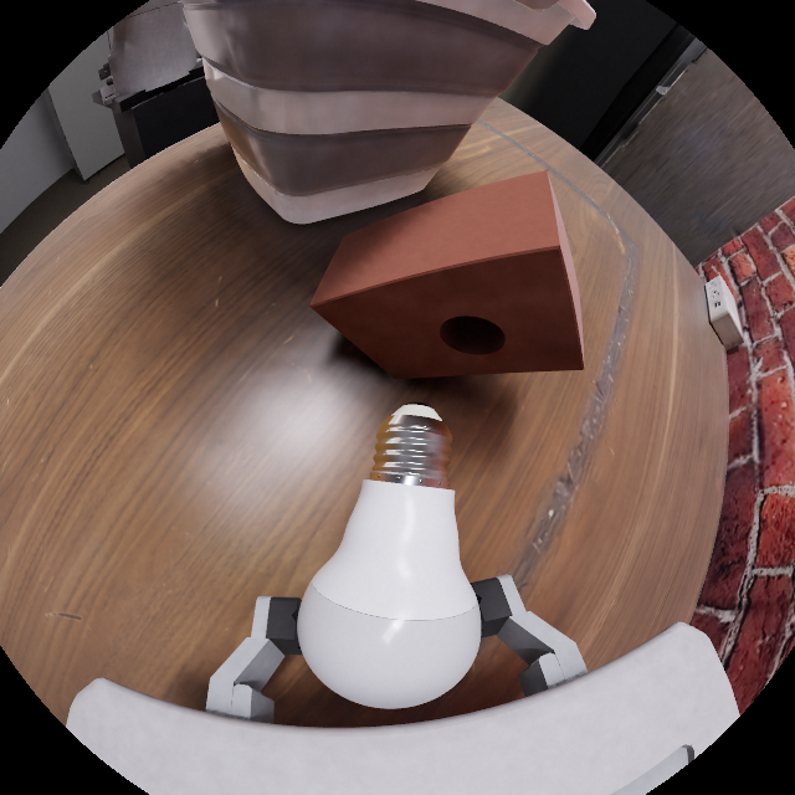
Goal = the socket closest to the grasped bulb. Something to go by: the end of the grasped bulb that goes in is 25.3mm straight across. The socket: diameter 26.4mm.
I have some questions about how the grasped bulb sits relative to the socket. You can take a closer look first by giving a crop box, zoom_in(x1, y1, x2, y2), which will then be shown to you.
zoom_in(160, 160, 650, 650)
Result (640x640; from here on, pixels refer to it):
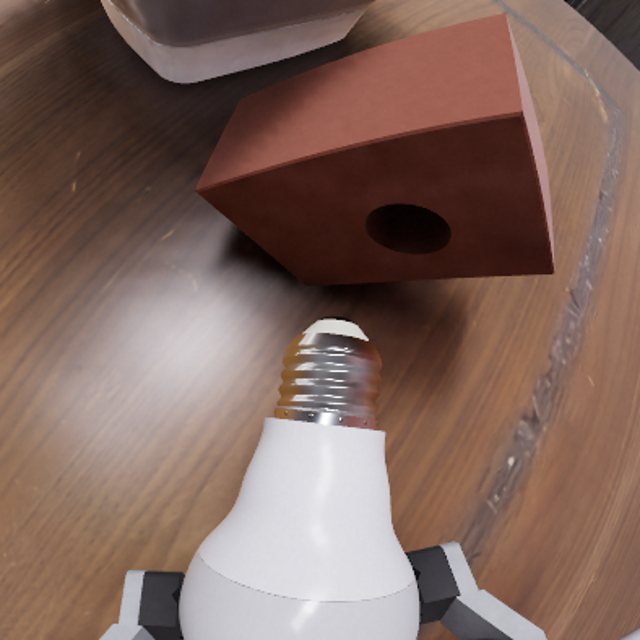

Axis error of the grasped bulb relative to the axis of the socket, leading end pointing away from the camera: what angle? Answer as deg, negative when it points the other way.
-5

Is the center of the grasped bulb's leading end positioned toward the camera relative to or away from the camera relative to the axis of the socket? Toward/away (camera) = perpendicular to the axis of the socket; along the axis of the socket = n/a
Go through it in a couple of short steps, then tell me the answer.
Leading end at (337, 318), socket at (407, 231)
Gap along the axis ≈ 33.6 mm
Pushed straight in, it lands at (361, 213)
Its miss has a component of 8.1 px toward the camera
Scale that way ≈ 1.9 px/mm
Offset = 8.1 / 1.9 = 4.3 mm
Answer: Toward

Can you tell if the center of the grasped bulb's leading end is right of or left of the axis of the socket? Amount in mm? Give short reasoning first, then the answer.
Leading end at (337, 318), socket at (407, 231)
Gap along the axis ≈ 33.6 mm
Pushed straight in, it lands at (361, 213)
Its miss has a component of 48.4 px left
Scale that way ≈ 3.37 px/mm
Offset = 48.4 / 3.37 = 14.4 mm
Answer: Left, 14.4 mm

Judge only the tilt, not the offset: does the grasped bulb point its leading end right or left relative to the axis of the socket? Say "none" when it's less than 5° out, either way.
Left

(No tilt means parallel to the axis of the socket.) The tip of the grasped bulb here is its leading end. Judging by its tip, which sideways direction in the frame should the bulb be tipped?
Right
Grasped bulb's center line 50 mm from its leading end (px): (313, 513)
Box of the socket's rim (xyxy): [365, 203, 451, 254]
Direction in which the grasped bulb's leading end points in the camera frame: [0.13, -0.95, 0.28]
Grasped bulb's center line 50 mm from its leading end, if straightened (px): (290, 511)
